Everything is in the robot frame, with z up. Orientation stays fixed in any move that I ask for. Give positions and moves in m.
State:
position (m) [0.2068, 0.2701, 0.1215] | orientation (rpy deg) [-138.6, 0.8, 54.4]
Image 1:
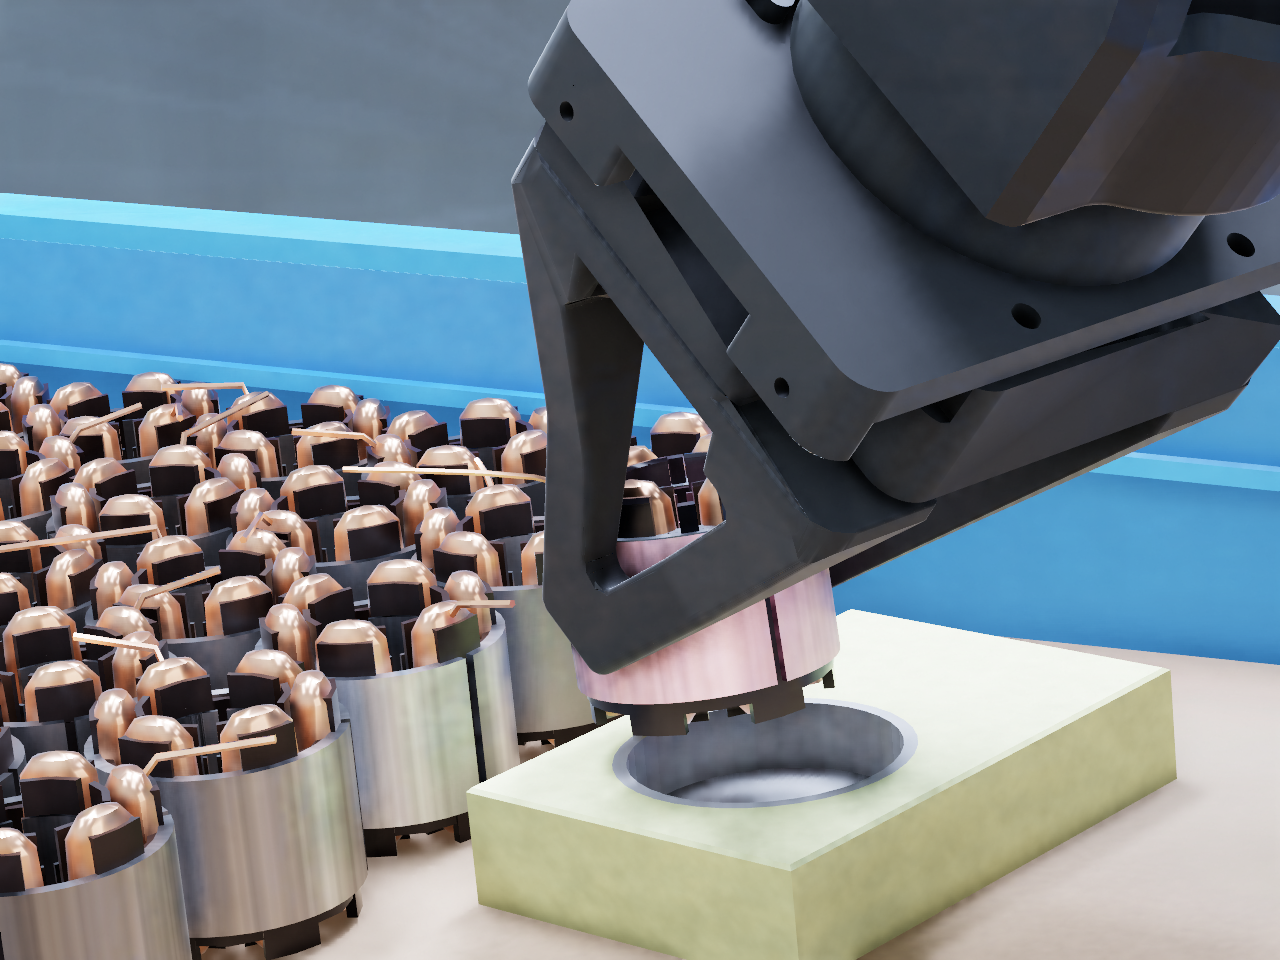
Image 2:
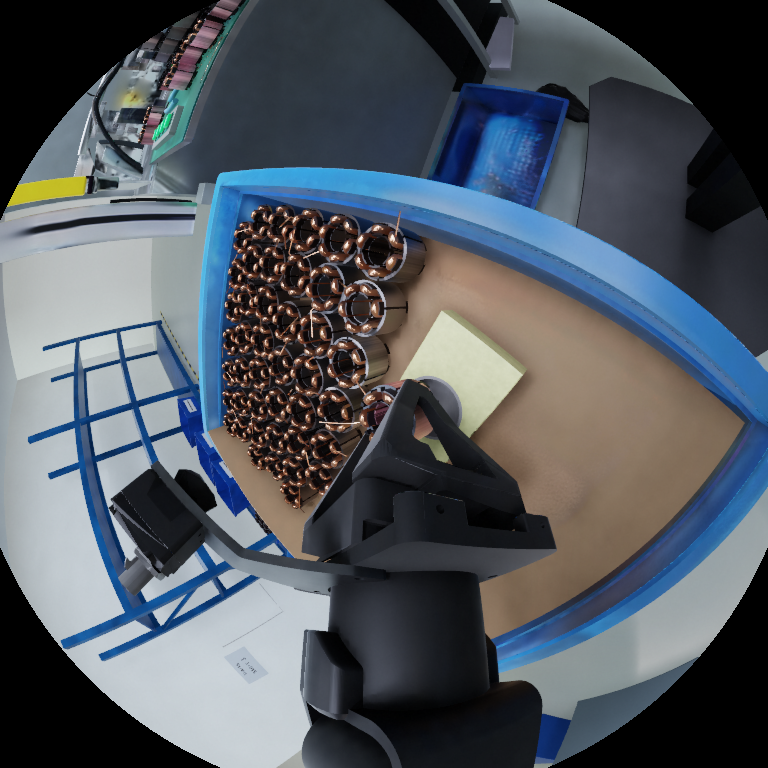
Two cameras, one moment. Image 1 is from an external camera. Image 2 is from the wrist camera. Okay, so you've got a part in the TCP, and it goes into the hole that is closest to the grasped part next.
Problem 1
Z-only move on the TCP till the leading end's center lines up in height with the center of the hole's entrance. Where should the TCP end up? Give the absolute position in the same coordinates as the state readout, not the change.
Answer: [0.2068, 0.2701, 0.1143]
